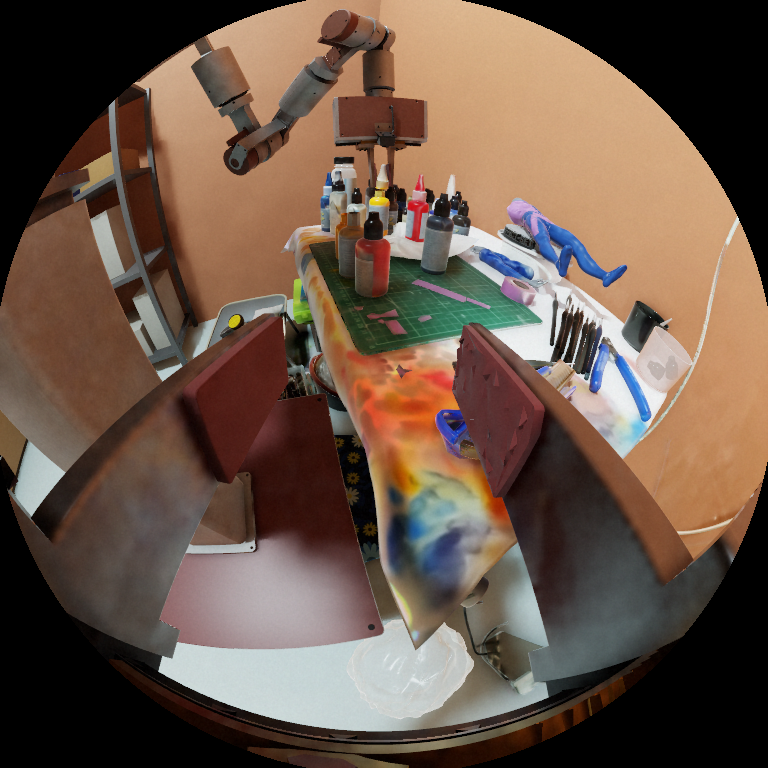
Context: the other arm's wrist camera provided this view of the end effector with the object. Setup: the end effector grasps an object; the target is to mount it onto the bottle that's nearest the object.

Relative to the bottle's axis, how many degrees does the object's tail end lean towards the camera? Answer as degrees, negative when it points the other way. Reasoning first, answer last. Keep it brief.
If it were straight, the object would be seen about 84° from end-on
It's seen about 75° from end-on
Its tail end leans 84 - 75 = 9° closer to the camera, so its bottom points farther from the camera
Answer: 9
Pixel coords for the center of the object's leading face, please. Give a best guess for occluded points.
[381, 187]
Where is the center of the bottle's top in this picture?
[380, 190]
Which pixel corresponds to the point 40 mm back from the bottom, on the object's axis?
[383, 167]
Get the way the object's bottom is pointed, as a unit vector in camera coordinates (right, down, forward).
[-0.09, 0.55, 0.83]
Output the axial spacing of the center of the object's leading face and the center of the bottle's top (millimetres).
4.7 mm
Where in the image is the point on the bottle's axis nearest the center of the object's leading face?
[380, 188]
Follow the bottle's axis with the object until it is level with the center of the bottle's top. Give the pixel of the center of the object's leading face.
[381, 190]
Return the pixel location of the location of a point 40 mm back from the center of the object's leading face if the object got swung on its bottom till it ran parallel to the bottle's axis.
[382, 166]
